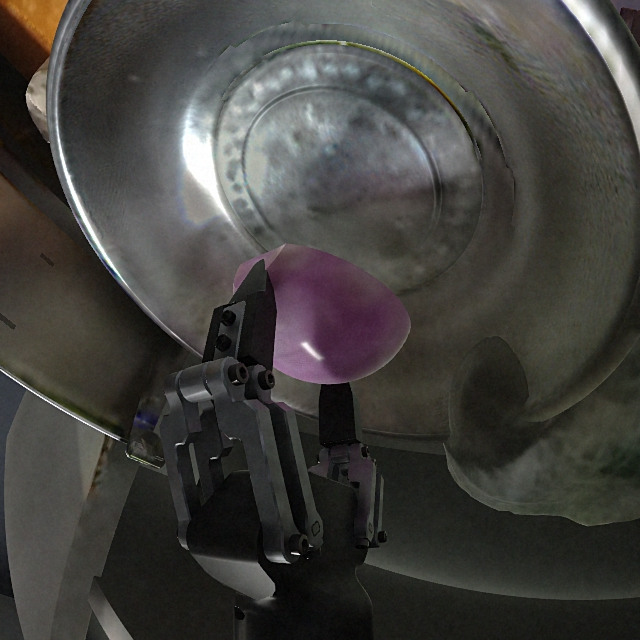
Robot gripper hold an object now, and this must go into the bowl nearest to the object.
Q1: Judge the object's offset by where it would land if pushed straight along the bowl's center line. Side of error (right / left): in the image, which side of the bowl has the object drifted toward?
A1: Right
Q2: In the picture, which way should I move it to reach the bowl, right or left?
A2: left
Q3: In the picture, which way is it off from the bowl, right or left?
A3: right
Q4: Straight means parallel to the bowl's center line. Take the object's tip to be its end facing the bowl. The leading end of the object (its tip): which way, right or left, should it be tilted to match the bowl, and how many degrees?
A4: Left, 6°
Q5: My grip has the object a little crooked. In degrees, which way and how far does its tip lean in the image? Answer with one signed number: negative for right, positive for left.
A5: -6°
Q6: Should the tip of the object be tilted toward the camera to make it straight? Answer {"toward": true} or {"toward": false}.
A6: {"toward": false}
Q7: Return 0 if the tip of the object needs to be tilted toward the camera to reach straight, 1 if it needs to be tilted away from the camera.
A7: 1
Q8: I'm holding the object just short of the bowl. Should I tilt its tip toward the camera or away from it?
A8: Away from the camera.
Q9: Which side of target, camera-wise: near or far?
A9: Far.
